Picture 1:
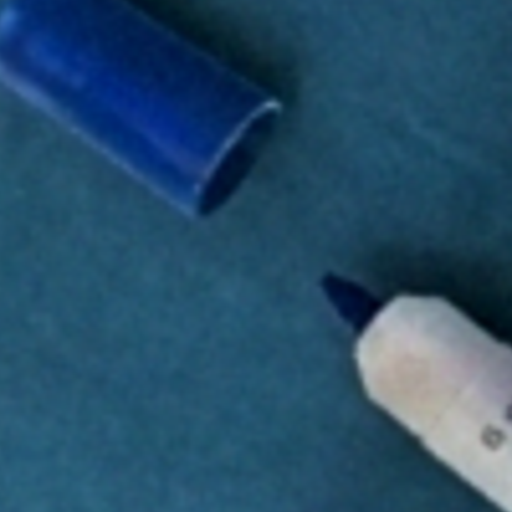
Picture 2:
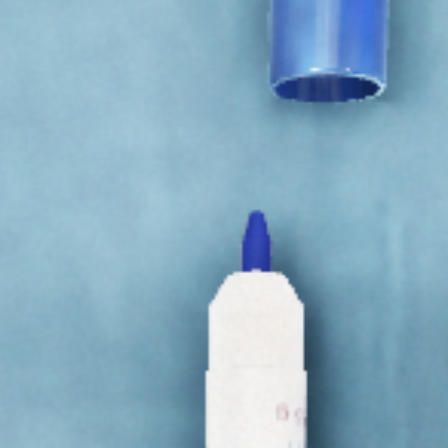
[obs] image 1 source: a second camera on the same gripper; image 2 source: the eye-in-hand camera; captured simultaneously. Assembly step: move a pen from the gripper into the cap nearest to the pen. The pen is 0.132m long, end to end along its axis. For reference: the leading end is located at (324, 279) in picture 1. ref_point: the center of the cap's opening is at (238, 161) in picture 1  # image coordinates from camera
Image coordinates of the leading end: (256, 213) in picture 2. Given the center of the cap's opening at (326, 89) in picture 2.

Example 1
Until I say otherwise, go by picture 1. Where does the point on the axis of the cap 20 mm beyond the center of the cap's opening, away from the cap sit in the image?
(391, 264)

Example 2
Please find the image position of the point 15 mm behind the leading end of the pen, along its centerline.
(427, 364)

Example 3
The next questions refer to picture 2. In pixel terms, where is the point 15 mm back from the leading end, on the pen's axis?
(256, 332)

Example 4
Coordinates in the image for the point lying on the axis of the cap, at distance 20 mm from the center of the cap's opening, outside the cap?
(322, 263)

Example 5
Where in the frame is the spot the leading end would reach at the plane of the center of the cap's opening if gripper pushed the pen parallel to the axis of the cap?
(256, 92)

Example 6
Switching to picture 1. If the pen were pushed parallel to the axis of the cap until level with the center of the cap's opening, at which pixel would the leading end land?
(224, 211)

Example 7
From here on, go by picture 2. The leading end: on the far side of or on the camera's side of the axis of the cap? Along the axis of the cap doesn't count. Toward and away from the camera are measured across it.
far side

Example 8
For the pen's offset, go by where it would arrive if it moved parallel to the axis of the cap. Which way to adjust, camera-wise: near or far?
Near.

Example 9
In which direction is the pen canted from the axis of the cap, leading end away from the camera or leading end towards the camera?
away

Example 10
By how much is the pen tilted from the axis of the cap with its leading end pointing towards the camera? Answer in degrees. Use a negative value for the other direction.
-7

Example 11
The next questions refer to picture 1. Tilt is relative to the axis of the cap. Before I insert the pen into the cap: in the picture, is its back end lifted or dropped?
Dropped

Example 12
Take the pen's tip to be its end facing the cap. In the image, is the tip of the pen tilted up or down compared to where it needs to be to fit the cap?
up
